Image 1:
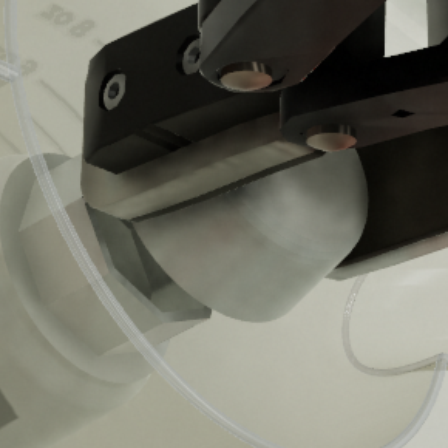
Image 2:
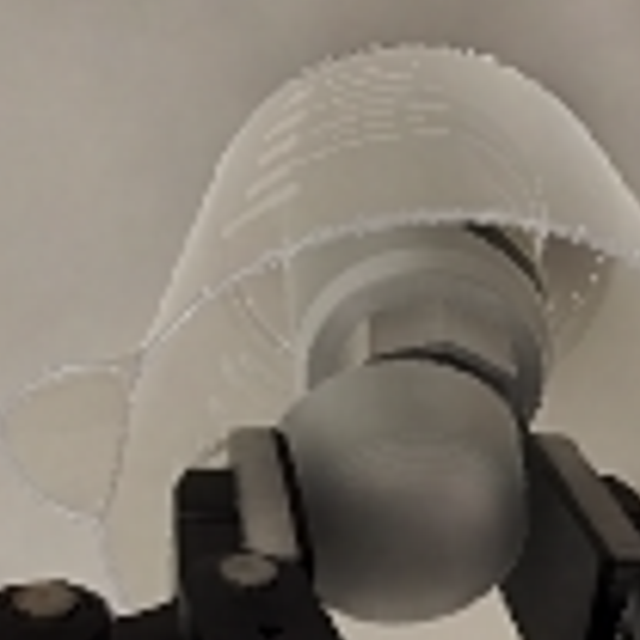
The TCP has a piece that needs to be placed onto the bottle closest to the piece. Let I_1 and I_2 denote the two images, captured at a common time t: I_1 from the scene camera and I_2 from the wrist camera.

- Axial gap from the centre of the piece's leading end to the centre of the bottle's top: 6.2 mm
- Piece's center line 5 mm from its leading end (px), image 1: (238, 191)
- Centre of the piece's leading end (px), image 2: (393, 465)
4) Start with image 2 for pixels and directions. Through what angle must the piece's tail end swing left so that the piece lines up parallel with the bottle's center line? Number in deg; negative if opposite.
6
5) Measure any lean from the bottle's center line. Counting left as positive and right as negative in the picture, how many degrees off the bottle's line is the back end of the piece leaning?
-6°
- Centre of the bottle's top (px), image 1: (154, 231)
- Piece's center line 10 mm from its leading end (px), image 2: (404, 519)
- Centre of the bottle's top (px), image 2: (429, 430)
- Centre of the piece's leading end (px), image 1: (213, 211)
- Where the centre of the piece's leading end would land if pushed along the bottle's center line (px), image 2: (391, 437)
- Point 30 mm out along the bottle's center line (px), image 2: (442, 581)
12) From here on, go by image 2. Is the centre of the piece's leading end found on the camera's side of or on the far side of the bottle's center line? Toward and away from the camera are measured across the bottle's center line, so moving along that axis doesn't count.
Far side
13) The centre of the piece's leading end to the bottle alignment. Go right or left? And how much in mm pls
Right, 4.9 mm
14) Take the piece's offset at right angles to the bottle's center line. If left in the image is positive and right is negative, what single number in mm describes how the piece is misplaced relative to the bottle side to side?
+4.9 mm
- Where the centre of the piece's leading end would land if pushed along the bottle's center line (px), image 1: (177, 230)
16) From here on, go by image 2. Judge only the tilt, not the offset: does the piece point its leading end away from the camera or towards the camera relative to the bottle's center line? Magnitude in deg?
Towards, 6°
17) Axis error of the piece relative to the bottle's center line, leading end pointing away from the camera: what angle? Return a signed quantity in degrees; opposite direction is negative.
-6
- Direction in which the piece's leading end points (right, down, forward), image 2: [0.03, -0.65, 0.76]
